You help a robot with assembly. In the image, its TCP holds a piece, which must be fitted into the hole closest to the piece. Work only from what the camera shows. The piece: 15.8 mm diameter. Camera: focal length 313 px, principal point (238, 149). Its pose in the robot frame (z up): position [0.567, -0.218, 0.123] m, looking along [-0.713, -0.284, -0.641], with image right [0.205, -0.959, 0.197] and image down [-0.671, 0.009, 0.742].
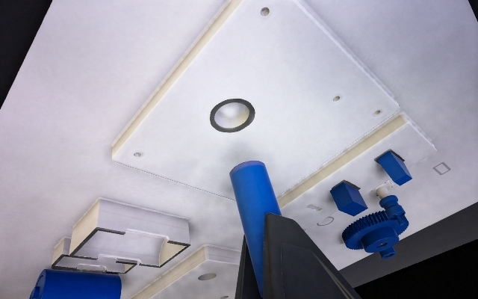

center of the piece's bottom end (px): (247, 169)
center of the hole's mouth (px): (232, 116)
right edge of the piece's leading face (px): (265, 164)
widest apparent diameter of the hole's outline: 36 px
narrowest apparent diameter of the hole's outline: 26 px
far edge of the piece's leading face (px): (249, 177)
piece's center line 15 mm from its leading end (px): (256, 202)
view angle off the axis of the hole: 44°
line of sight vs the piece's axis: 63°
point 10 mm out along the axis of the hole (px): (236, 131)
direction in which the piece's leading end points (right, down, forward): [-0.24, -0.83, 0.51]
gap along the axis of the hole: 30 mm
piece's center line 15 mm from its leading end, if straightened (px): (255, 199)
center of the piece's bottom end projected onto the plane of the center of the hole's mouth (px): (234, 121)
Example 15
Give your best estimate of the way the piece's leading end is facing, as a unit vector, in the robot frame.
[0.14, 0.08, -0.99]
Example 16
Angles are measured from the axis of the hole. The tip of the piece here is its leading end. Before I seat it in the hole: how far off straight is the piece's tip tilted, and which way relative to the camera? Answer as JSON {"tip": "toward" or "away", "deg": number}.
{"tip": "toward", "deg": 9}
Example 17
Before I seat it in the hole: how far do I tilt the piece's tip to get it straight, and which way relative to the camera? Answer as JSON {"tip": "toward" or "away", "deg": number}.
{"tip": "away", "deg": 9}
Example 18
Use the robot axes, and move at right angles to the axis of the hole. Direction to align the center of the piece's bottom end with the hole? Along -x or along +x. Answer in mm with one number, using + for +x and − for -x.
3
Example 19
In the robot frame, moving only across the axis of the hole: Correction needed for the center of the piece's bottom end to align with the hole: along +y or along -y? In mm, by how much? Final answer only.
2 mm +y
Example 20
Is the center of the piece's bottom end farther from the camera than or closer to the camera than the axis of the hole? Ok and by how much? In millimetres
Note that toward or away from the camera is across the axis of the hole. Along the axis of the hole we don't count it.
4 mm farther
